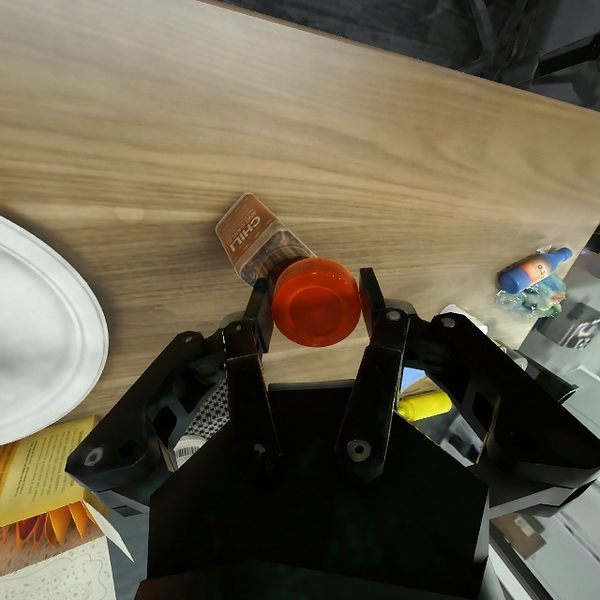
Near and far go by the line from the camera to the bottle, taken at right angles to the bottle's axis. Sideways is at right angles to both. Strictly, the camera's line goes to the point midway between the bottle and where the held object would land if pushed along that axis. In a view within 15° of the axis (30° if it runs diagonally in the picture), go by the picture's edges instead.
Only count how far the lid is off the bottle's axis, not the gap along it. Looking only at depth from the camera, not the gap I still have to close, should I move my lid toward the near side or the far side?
Toward the far side.
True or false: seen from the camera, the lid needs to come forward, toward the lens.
False
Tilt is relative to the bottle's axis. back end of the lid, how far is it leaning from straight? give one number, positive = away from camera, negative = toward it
-19°
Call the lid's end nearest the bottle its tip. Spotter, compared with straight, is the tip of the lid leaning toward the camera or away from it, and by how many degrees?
Away from the camera, 19°
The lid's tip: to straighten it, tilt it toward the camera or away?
Toward, by 19°.
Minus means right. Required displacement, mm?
5.8 mm
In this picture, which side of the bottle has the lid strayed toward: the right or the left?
It has strayed toward the right.
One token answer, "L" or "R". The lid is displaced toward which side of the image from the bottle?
R
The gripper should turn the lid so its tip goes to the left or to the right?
So the tip goes to the left.
